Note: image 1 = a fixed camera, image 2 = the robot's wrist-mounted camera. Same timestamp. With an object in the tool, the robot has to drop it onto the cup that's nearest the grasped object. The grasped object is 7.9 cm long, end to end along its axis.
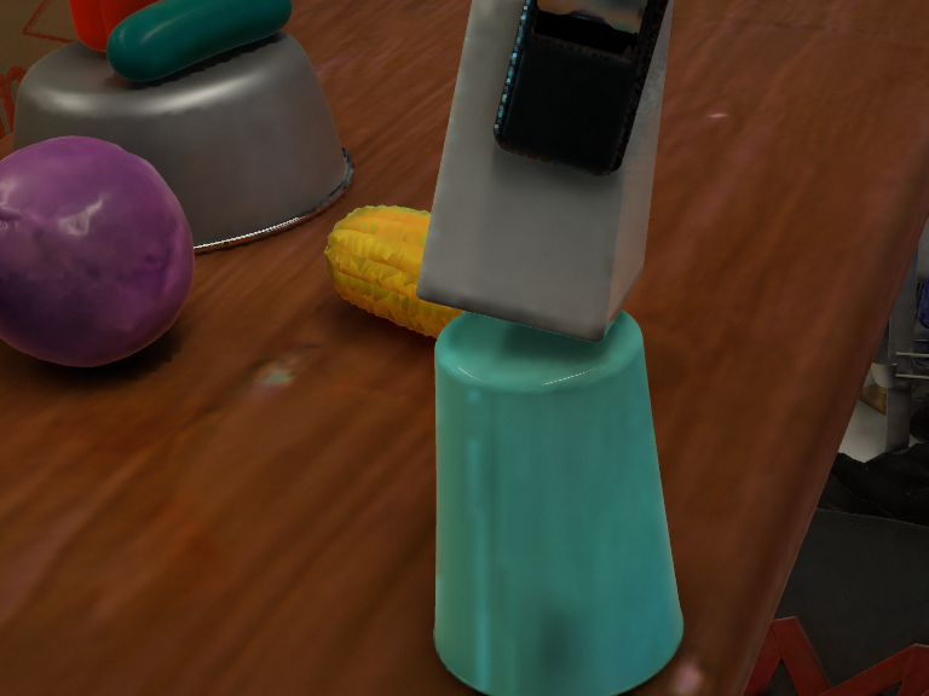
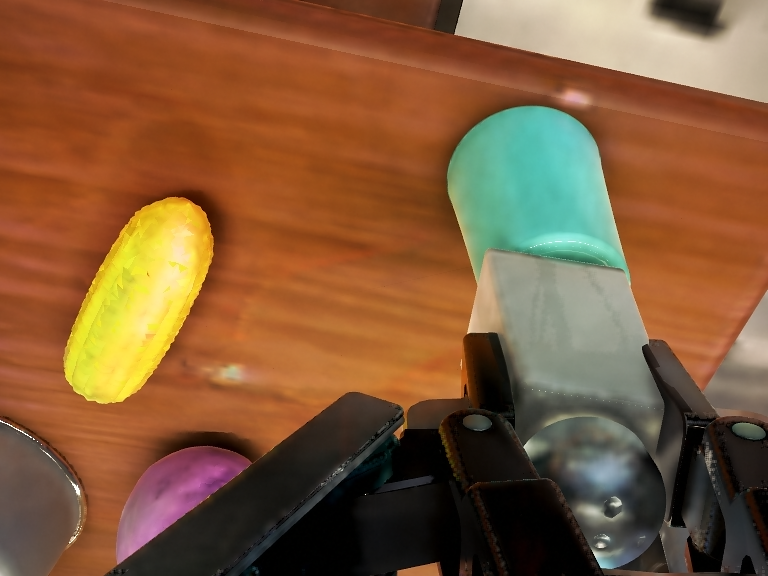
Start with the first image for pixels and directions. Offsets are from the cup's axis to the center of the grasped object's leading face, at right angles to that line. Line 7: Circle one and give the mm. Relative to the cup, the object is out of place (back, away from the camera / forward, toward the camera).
Back, away from the camera, 6 mm

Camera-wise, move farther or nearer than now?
Nearer

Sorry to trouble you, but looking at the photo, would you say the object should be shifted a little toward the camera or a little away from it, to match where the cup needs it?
toward

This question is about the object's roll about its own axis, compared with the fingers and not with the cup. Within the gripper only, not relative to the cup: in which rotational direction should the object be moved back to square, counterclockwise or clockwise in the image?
Counterclockwise

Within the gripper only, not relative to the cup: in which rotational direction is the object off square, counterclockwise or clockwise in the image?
Clockwise

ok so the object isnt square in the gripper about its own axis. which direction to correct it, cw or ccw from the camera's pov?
ccw

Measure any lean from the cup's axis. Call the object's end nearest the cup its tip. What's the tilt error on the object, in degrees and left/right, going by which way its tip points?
12° left

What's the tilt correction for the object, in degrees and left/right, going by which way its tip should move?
12° right
